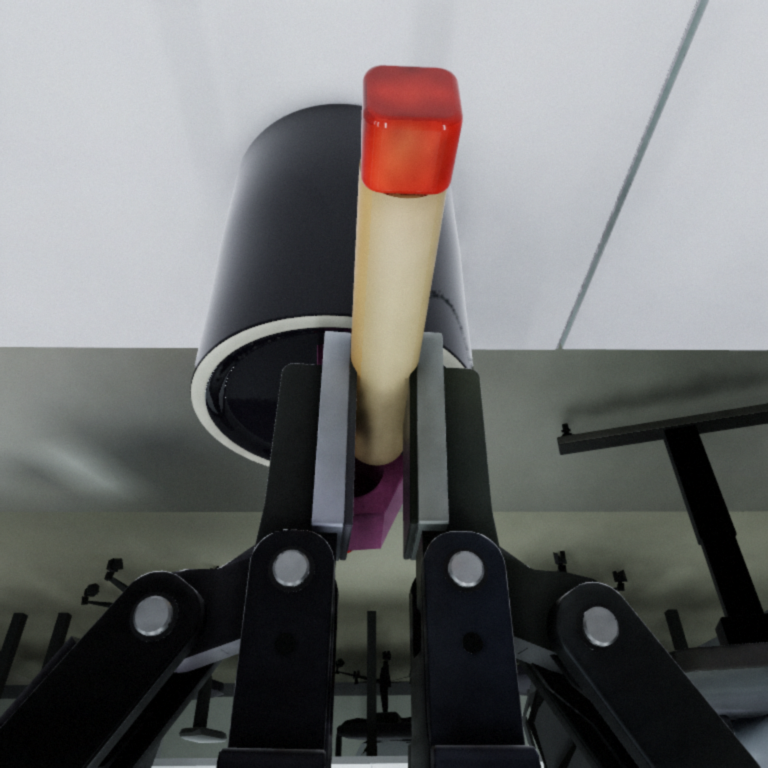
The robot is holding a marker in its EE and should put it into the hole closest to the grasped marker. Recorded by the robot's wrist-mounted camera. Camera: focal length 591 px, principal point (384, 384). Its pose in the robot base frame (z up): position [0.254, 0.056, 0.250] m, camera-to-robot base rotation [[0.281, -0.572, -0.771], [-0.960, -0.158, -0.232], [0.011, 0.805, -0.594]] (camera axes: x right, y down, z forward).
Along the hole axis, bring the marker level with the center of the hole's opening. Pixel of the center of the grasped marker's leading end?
(376, 440)

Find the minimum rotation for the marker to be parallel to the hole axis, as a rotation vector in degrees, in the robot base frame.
[-1, 5, 0]

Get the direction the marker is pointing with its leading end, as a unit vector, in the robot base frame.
[-0.97, -0.23, -0.09]

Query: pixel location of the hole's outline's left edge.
(316, 465)

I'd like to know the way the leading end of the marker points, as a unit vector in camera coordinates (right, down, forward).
[-0.06, 0.52, 0.86]

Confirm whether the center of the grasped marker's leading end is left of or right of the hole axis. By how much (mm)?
right, 5.5 mm

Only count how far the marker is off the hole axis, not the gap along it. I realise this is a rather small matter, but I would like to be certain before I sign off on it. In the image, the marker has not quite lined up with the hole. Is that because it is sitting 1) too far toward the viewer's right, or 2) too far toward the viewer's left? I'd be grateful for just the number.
1

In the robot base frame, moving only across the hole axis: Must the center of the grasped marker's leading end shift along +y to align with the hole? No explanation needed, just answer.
yes

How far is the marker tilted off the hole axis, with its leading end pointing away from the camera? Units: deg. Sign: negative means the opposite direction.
+5

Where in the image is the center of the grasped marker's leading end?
(376, 438)

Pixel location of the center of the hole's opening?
(350, 466)

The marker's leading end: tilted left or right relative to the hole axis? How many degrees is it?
left, 1°

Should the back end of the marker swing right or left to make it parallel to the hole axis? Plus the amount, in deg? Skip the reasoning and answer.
left, 1°

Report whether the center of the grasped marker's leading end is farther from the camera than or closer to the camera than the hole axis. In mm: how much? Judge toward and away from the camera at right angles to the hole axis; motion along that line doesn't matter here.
farther, 6.8 mm

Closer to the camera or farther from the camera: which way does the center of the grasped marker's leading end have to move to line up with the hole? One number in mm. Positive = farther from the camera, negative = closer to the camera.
-6.8
